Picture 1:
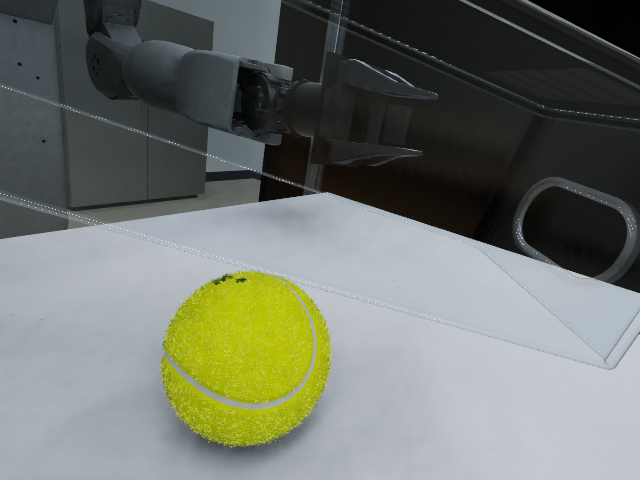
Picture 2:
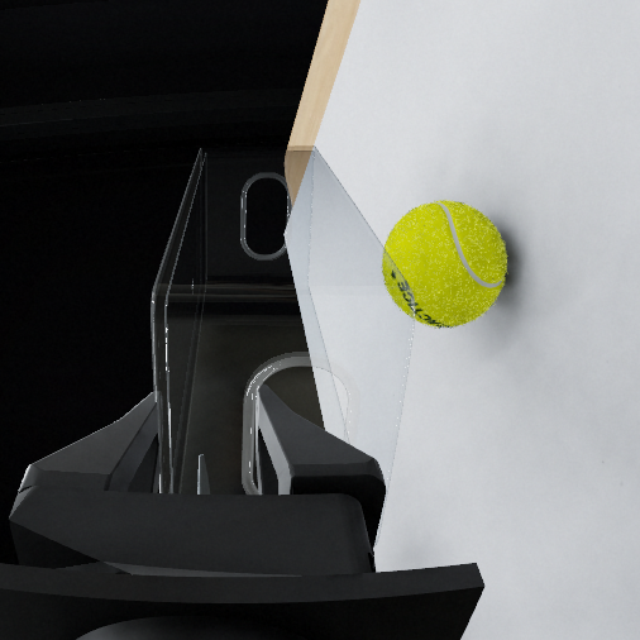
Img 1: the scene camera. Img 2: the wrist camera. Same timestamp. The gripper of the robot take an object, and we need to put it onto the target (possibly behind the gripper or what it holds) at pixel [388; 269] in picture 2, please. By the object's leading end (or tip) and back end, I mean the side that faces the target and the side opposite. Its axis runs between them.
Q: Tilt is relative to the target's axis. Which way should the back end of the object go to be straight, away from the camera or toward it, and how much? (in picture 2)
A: Toward the camera, 9 degrees.
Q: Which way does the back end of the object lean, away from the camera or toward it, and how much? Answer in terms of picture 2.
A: Away from the camera, 9 degrees.
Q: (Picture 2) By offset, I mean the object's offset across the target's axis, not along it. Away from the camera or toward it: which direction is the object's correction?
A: Away from the camera.
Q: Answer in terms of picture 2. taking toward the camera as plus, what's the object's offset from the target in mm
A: +8 mm
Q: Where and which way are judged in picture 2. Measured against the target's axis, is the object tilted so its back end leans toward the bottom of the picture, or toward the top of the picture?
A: Up
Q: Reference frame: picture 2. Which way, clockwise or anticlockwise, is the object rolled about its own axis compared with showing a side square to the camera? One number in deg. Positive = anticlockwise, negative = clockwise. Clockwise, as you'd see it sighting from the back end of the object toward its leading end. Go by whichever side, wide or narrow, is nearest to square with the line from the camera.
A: -22
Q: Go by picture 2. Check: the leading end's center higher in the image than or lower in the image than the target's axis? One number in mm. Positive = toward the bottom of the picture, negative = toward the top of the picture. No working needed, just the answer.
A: 7
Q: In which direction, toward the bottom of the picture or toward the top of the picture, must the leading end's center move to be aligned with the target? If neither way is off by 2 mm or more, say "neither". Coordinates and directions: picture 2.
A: Up
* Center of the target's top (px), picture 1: (256, 282)
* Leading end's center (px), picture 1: (236, 199)
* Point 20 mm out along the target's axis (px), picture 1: (261, 232)
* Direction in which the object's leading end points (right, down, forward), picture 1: [-0.35, 0.87, 0.34]
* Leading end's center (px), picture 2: (339, 288)
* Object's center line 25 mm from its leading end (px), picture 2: (287, 288)
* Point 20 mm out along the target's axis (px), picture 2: (351, 273)
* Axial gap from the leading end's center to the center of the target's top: 30 mm
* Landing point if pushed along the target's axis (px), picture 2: (396, 282)
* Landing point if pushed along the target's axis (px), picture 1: (230, 275)
